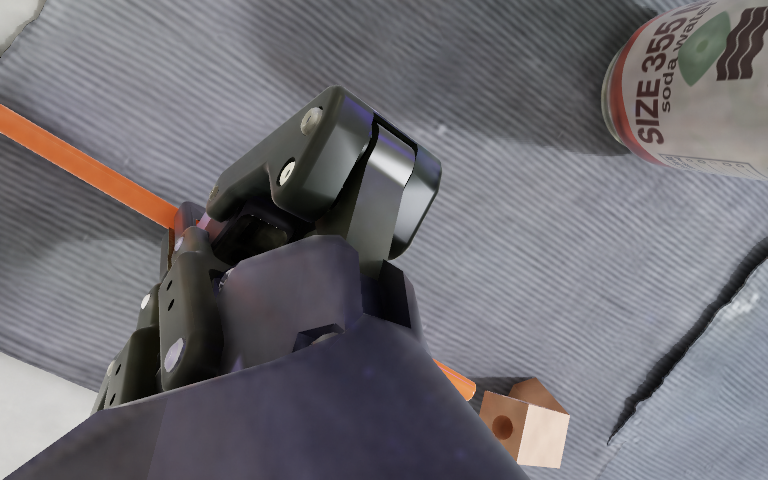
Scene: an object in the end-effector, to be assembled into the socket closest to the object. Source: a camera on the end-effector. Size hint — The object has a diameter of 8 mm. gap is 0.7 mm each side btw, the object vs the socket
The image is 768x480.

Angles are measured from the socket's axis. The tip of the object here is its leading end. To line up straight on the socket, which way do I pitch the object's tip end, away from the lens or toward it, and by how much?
Away from the lens, 27°
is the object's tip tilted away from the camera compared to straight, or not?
no
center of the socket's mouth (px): (502, 427)
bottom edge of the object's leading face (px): (466, 401)
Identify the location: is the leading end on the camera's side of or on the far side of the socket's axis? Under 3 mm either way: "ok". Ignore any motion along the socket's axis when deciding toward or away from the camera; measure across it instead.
far side
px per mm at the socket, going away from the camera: 2.2
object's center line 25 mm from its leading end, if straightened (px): (432, 381)
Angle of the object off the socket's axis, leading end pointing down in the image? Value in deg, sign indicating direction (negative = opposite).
15
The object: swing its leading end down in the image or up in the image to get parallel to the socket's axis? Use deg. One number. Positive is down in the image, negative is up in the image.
-15
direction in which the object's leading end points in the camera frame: [0.83, 0.52, 0.19]
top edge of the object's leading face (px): (473, 382)
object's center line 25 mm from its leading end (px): (419, 362)
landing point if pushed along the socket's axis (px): (489, 396)
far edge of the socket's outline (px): (492, 424)
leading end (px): (469, 391)
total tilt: 30 degrees
